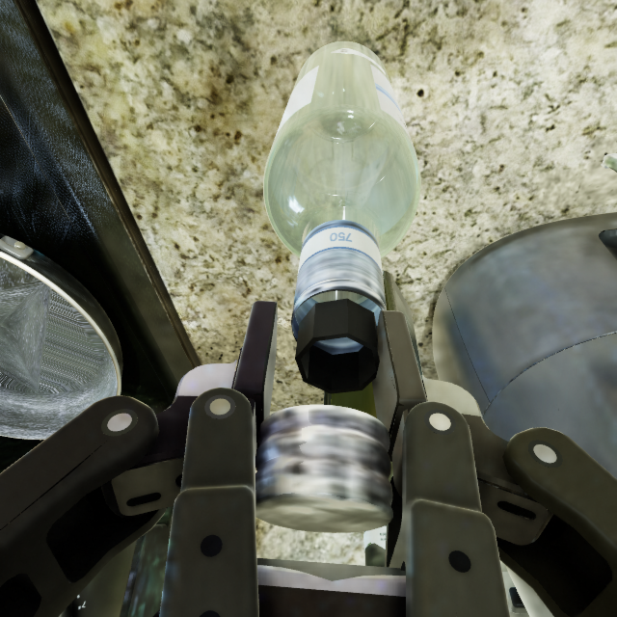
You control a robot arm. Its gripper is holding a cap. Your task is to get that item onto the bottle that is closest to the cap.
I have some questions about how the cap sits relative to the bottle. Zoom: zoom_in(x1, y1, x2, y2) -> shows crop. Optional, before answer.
zoom_in(110, 270, 440, 600)
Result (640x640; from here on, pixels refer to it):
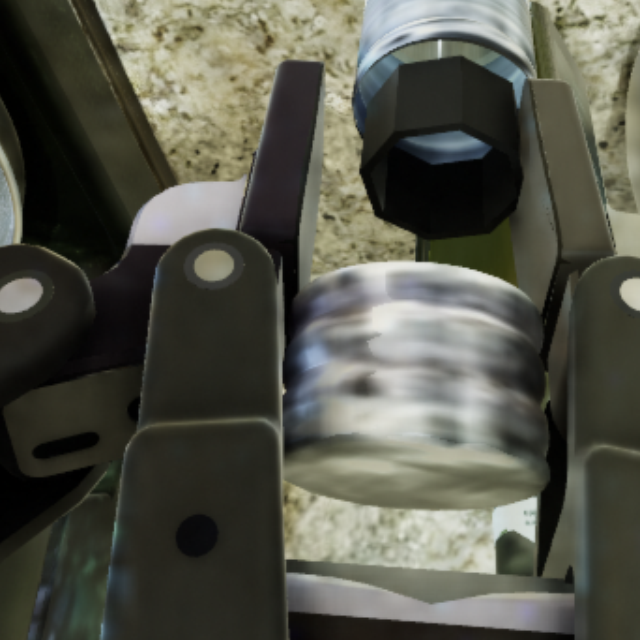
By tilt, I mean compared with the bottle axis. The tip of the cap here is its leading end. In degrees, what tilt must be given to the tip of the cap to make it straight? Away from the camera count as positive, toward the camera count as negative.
+13.3°
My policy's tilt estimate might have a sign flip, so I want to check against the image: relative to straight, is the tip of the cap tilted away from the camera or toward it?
The tip is tilted toward the camera.
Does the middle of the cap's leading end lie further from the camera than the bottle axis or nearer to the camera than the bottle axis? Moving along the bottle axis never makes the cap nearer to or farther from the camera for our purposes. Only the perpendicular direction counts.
Nearer
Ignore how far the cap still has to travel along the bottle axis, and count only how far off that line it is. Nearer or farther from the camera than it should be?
nearer
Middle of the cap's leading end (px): [415, 315]
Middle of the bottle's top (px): [444, 184]
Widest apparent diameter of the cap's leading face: 252 px
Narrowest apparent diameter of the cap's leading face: 100 px
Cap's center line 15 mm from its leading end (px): [409, 448]
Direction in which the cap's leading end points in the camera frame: [0.06, -0.79, 0.62]
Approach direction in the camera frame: [0.06, -0.62, 0.78]
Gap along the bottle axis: 25 mm
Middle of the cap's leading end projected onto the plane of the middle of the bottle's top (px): [421, 168]
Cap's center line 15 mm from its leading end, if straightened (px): [410, 435]
